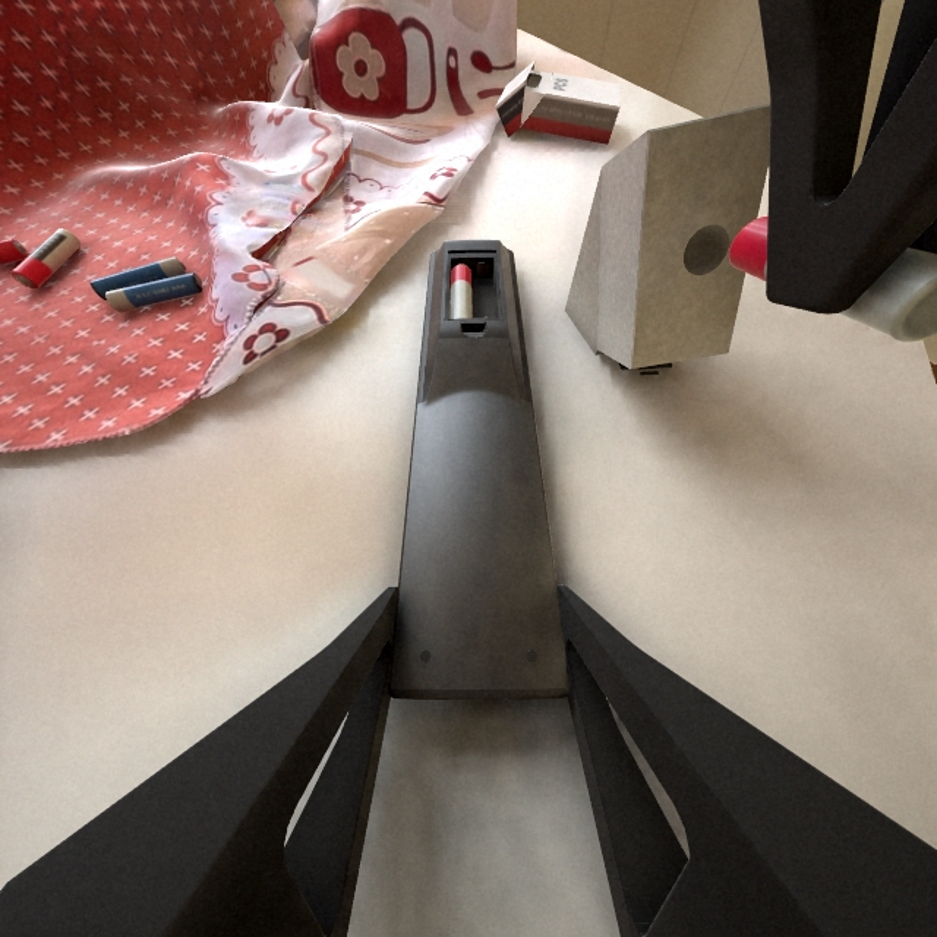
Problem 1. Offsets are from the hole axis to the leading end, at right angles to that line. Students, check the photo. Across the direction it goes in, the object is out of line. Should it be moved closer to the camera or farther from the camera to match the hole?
Farther

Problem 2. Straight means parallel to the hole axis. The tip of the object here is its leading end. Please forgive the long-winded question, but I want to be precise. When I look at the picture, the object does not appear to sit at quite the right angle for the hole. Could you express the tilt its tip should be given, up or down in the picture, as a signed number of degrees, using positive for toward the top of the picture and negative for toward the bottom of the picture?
-13°

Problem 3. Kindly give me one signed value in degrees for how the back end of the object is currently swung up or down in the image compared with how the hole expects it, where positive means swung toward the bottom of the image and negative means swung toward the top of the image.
+13°

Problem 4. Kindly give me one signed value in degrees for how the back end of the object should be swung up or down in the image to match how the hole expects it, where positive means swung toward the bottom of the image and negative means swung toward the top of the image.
-13°
